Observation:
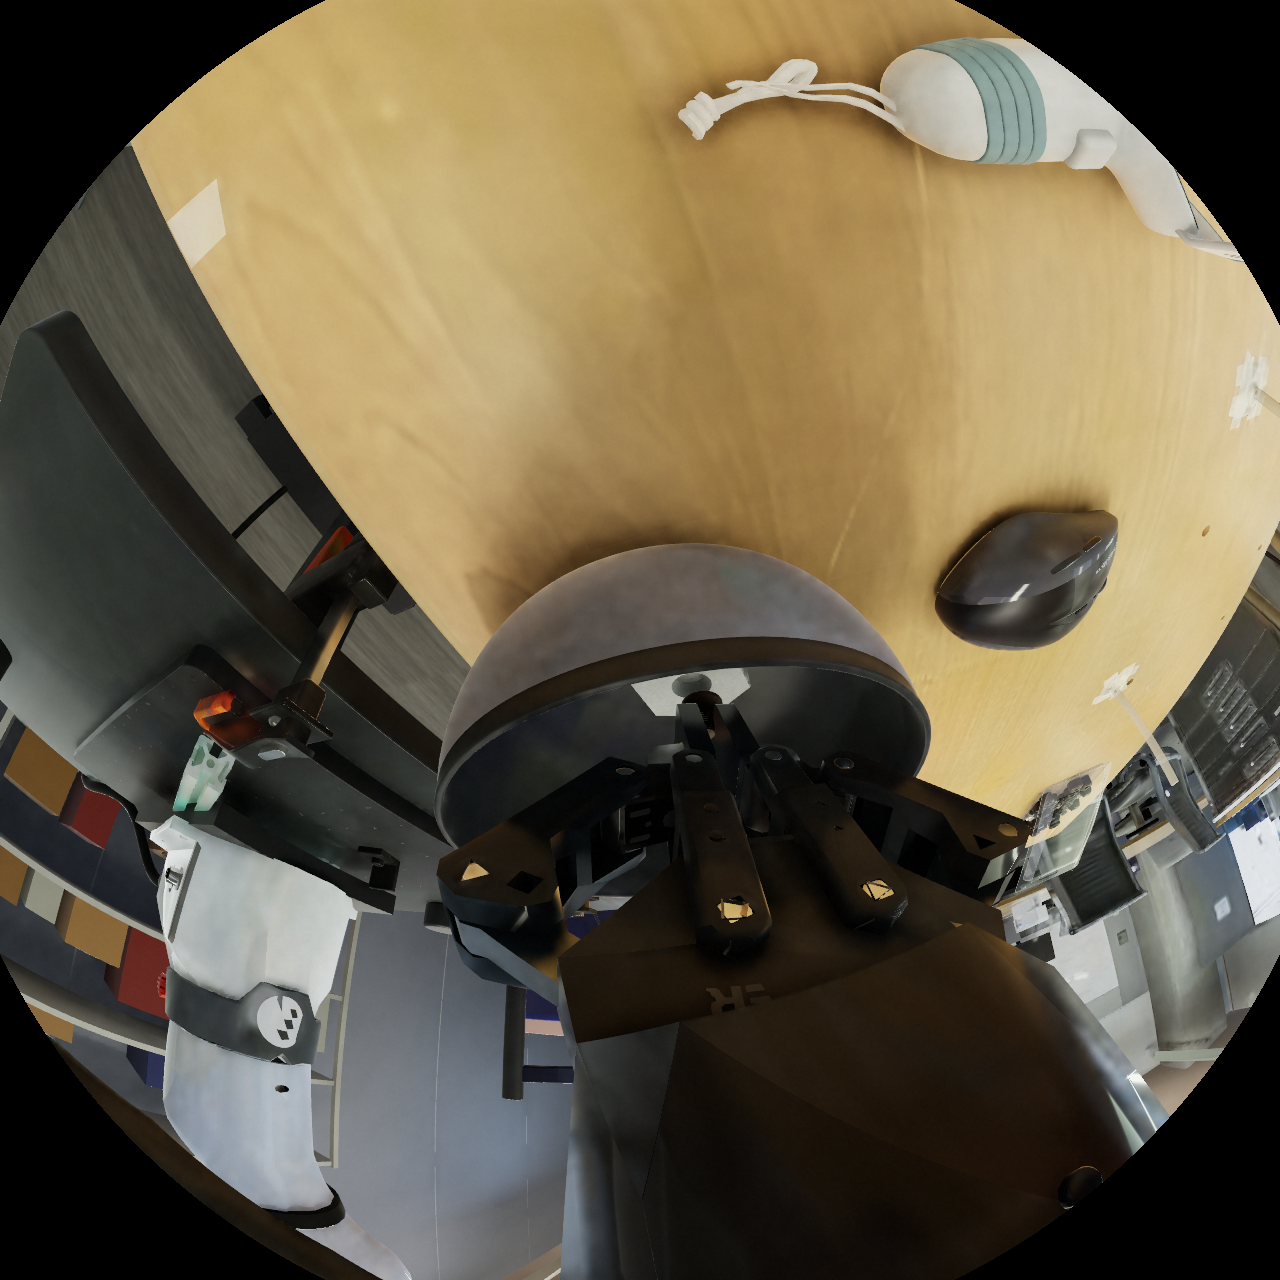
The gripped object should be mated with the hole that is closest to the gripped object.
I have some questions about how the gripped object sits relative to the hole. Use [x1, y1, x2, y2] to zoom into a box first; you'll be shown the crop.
[640, 620, 780, 760]
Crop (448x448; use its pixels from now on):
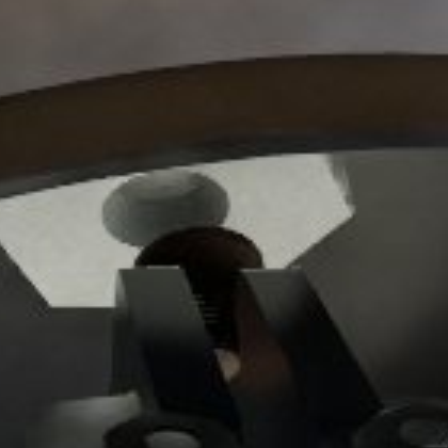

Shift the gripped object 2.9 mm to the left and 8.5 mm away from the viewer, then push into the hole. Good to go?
Not yet. Tilt the gripped object's back end 4° away from the viewer, pivoting on its leading end. Then make that move, and push it straight in.

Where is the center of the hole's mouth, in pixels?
(165, 211)

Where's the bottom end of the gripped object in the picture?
(196, 268)

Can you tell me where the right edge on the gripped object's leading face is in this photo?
(263, 259)

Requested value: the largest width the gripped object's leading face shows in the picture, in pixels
134 px

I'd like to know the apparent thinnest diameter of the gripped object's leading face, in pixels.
85 px

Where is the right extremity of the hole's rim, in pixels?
(229, 203)

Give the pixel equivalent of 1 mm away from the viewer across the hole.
5.0

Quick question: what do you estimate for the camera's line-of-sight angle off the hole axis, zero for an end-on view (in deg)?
52°

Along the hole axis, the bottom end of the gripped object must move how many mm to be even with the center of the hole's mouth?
15.4 mm

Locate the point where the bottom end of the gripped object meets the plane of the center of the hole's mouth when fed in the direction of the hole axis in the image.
(183, 164)

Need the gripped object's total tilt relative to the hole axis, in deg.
4°
